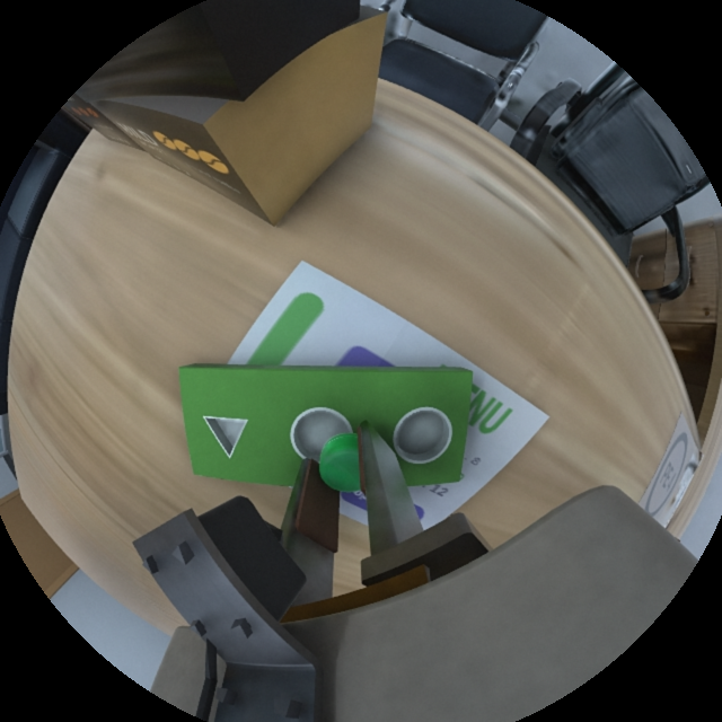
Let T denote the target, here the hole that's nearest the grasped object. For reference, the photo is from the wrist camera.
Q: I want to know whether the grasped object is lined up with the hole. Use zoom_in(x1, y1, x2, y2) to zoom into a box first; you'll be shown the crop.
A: zoom_in(280, 390, 460, 570)
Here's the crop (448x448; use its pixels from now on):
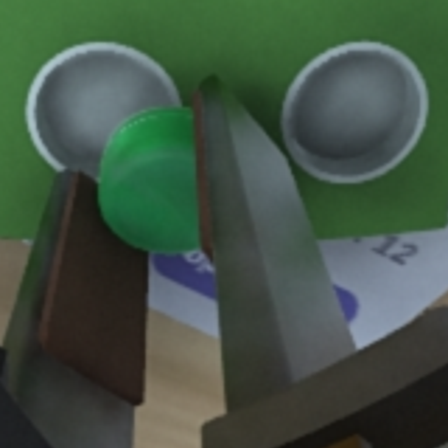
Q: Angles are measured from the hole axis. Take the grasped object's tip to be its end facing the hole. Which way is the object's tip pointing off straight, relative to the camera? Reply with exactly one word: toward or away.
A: toward
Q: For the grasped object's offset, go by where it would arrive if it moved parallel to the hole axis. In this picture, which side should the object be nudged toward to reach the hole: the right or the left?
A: It should be nudged toward the left.
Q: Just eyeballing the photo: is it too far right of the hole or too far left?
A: It's too far right.
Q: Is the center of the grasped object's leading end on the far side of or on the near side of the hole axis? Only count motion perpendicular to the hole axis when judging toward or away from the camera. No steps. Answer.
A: Far side
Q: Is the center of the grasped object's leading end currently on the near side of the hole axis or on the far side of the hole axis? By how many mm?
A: Far side, 7.2 mm
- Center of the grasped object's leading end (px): [170, 161]
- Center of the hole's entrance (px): [103, 118]
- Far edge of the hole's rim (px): [98, 180]
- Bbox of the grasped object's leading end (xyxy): [103, 105, 236, 211]
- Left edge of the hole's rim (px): [34, 109]
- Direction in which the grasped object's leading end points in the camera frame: [-0.06, -0.28, 0.96]
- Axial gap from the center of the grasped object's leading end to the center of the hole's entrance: 3.4 mm
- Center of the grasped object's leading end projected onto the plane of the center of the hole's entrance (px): [170, 155]
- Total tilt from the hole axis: 11°
